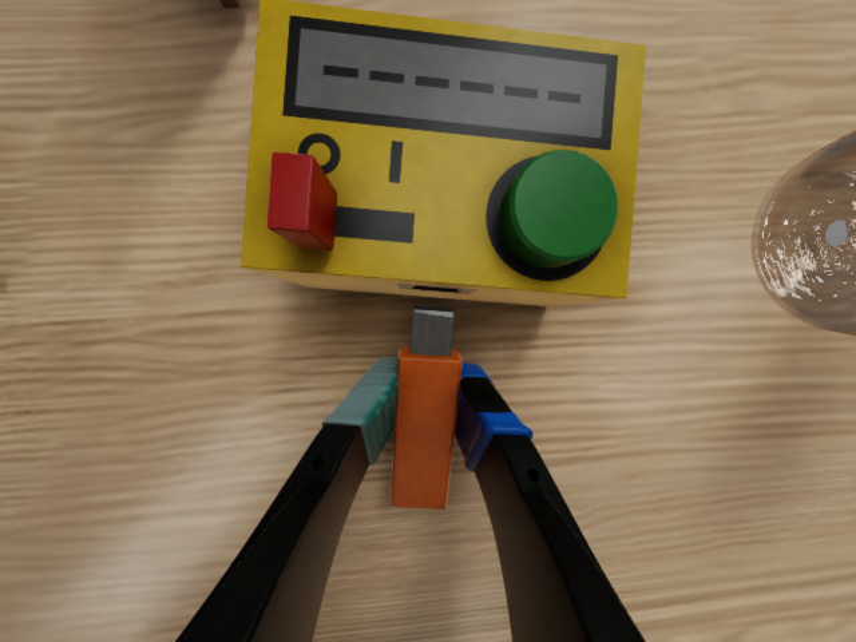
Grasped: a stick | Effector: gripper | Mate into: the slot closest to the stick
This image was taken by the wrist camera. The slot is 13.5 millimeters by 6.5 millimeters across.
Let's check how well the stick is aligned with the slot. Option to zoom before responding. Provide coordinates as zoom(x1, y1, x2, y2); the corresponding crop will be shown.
zoom(330, 220, 550, 440)
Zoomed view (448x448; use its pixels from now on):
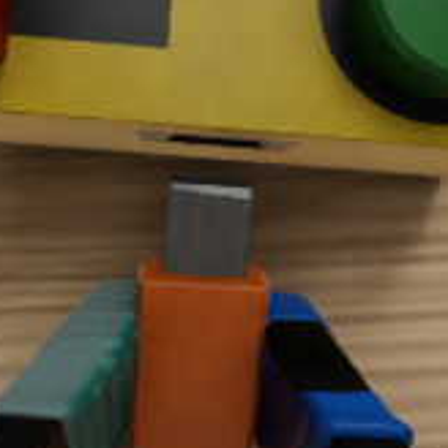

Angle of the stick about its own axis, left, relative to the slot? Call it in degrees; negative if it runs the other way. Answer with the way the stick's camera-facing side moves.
+1.4

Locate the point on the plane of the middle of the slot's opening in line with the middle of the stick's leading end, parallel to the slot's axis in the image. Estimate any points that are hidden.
(214, 138)

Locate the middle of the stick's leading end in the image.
(211, 181)

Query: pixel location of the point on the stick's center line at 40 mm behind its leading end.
(192, 414)

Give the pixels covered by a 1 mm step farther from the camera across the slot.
0.7

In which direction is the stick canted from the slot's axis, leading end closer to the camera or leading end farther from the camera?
closer

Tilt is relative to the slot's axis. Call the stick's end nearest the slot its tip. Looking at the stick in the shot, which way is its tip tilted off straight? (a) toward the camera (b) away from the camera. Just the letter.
a

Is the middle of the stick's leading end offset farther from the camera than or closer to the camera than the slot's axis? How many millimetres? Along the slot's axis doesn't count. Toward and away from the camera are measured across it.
Hard to tell from this view: probably between 9 mm closer and 6 mm farther. A closer look or another angle would help.

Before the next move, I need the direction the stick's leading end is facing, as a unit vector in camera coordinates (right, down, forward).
[0.07, -0.96, -0.25]

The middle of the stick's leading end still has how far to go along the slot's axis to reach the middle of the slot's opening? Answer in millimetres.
6 mm

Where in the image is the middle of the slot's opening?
(215, 141)

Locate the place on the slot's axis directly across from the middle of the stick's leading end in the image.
(212, 182)
